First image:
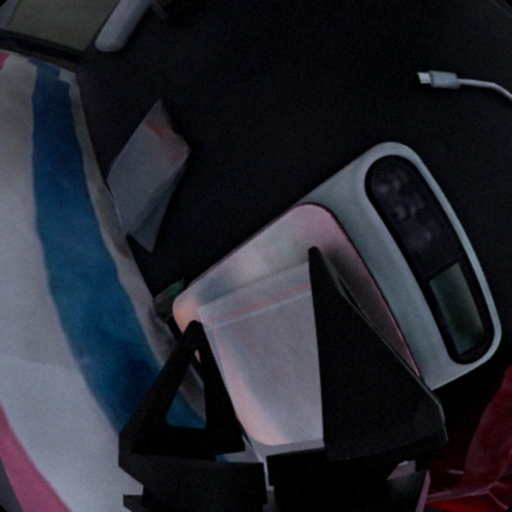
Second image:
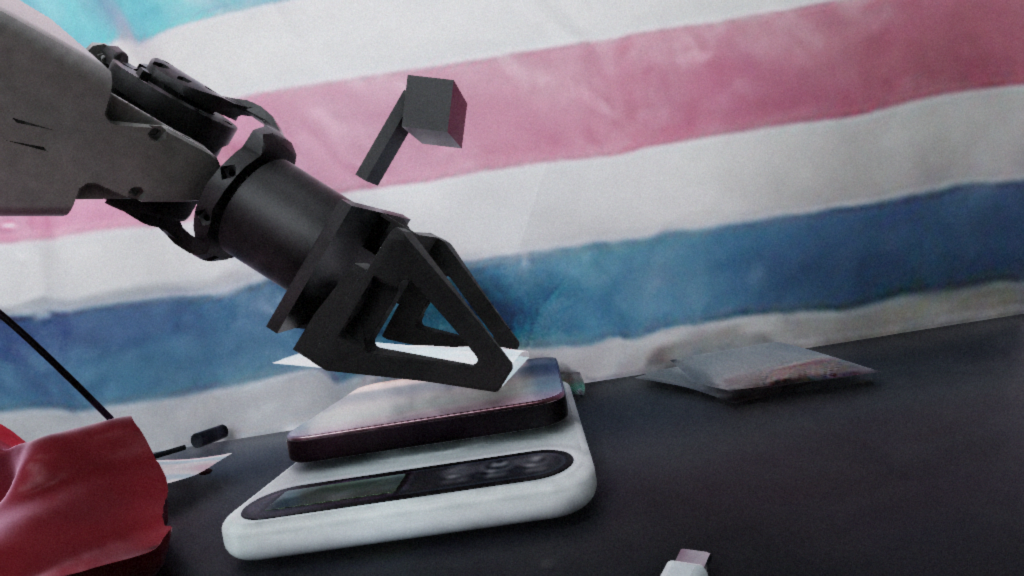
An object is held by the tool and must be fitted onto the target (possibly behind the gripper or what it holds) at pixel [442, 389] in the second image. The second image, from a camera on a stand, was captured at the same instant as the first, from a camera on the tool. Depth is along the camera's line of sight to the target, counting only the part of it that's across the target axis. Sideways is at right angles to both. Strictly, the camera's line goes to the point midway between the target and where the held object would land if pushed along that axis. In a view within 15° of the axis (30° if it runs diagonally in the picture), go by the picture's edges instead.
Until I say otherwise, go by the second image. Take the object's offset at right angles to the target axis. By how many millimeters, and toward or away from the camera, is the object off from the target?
6 mm toward the camera.
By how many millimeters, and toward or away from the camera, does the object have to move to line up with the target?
6 mm away from the camera.
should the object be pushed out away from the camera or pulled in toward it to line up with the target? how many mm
pushed out away from the camera, 6 mm
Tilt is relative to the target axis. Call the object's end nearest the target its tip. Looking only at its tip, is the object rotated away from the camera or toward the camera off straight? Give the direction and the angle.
Away from the camera, 5°
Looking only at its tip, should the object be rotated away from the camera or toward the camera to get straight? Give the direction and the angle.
Toward the camera, 5°
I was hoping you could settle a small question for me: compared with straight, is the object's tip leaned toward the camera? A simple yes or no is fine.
No
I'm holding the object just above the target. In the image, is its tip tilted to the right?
No
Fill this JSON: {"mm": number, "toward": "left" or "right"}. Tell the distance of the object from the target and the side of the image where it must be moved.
{"mm": 11, "toward": "right"}
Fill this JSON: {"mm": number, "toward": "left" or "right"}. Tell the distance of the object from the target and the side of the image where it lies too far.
{"mm": 11, "toward": "left"}
